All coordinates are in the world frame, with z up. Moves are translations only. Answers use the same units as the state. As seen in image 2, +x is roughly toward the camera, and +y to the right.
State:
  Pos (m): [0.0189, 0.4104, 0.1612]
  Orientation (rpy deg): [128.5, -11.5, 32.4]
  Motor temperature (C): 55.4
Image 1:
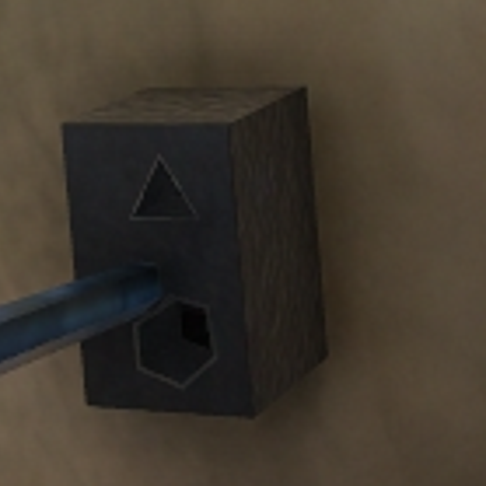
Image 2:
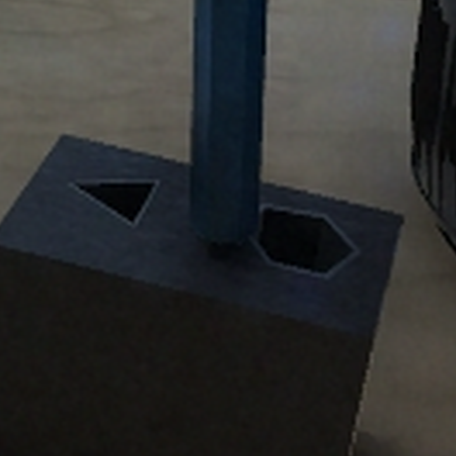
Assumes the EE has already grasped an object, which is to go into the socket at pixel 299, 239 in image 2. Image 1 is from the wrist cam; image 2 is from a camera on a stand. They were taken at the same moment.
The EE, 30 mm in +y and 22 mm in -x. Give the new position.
[-0.0031, 0.4404, 0.1612]

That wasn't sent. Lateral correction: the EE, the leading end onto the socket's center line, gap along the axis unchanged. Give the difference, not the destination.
[-0.0029, 0.0078, 0.0000]
